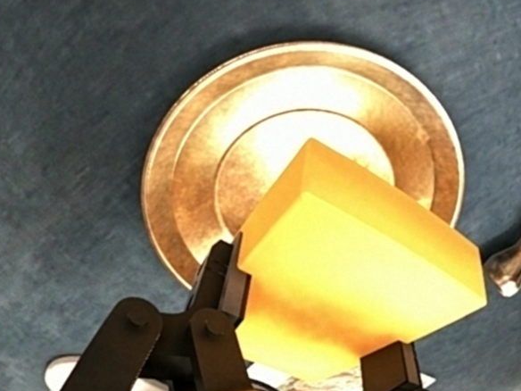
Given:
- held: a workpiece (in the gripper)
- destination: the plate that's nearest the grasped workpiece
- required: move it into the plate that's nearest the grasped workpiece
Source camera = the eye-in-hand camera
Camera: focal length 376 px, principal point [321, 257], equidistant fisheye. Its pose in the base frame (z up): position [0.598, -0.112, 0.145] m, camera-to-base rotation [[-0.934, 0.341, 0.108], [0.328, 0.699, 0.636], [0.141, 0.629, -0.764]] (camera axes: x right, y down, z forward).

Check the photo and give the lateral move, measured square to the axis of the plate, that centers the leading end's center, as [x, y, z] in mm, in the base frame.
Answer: [-3.8, -11.6, 0.0]
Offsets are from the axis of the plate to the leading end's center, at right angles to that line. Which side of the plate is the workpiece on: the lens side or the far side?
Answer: the far side
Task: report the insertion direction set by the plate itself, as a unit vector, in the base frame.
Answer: [0.00, 0.00, -1.00]
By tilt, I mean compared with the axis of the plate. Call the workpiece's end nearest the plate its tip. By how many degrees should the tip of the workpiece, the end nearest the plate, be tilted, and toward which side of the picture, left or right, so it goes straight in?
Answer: 16° to the left
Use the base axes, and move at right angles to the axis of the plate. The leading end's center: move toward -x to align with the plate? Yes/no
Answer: yes
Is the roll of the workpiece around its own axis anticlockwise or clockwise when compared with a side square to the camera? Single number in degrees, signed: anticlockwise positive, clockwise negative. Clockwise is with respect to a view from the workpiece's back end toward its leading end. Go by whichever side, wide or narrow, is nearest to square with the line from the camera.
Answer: -27
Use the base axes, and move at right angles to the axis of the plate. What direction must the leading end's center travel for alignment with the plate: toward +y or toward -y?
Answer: -y
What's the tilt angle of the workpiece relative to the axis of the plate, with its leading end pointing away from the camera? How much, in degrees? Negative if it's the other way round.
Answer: -10
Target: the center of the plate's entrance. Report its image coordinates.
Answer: [310, 215]
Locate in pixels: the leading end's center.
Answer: [318, 272]
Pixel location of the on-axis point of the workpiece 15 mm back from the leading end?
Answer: [313, 306]
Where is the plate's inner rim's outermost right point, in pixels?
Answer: [460, 186]
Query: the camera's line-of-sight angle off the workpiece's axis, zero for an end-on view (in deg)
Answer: 54
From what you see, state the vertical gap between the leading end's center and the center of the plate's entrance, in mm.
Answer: 22
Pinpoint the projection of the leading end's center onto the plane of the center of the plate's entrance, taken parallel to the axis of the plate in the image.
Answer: [311, 239]
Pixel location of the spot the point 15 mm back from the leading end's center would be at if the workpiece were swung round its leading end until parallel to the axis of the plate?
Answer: [323, 300]
